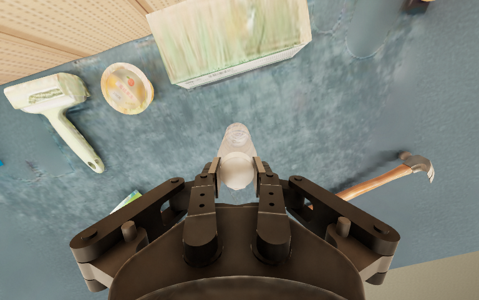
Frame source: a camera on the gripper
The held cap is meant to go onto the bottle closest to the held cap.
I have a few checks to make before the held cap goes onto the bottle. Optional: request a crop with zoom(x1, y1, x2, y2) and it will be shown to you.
zoom(180, 120, 280, 220)
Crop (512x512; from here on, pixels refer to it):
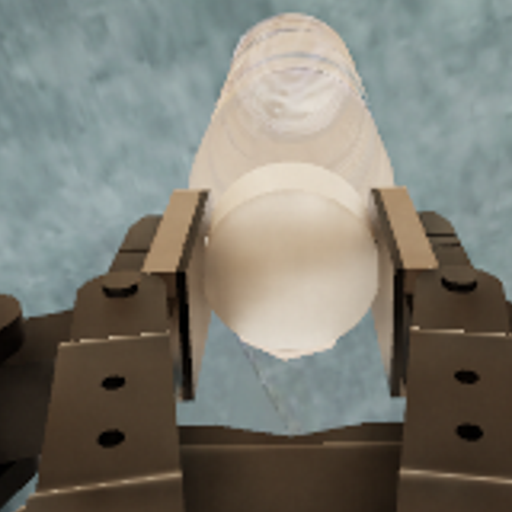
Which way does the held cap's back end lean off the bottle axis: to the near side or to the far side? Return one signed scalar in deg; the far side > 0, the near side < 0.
3.3
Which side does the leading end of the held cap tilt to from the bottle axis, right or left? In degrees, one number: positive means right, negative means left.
-0.2
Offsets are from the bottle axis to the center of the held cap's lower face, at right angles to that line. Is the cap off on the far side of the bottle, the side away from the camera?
No
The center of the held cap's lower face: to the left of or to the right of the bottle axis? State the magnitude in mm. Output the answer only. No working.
left, 0.2 mm
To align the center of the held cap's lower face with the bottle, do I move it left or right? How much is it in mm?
right, 0.2 mm
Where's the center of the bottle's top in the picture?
(291, 302)
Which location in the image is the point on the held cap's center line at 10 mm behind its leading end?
(290, 264)
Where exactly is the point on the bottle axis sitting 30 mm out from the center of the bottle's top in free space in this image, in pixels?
(290, 387)
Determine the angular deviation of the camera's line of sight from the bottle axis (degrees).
26.2°
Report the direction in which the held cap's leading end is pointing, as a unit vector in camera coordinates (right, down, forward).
[-0.01, -0.33, 0.94]
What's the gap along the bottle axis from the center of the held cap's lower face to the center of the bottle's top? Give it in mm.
2.4 mm
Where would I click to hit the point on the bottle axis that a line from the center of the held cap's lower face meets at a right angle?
(291, 307)
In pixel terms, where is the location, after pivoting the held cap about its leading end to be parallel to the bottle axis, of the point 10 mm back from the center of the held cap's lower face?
(290, 261)
